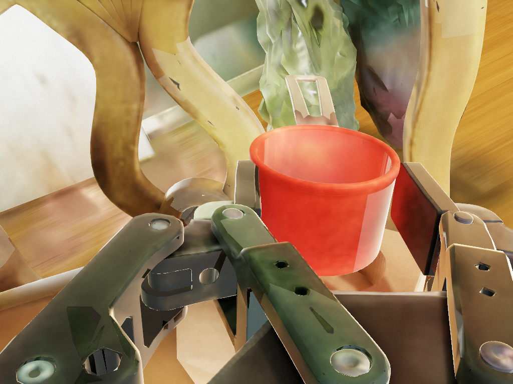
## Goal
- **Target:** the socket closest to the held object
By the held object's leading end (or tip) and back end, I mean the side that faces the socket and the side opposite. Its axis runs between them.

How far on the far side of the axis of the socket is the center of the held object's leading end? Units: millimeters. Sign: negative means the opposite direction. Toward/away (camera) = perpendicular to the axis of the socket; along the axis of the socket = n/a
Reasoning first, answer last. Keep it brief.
Leading end at (313, 236), socket at (318, 254)
Gap along the axis ≈ 6.2 mm
Pushed straight in, it lands at (312, 250)
Its miss has a component of 2.9 px to the far side
Scale that way ≈ 1.3 px/mm
Offset = 2.9 / 1.3 = 2.2 mm
=> 2.2
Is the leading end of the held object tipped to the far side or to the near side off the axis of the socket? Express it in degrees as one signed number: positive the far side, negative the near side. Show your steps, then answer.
Leading end at (313, 236)
30 mm back along its center line: (322, 165)
If it were straight, that would be at (322, 162)
The difference has a component of 2.8 px to the near side
At about 0.95 px/mm, that's 2.8 / 0.95 = 2.9 mm
Its back end leans asin(2.9 / 30) = 6° that way, so its leading end points to the far side
=> 6
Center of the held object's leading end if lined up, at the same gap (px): (320, 240)
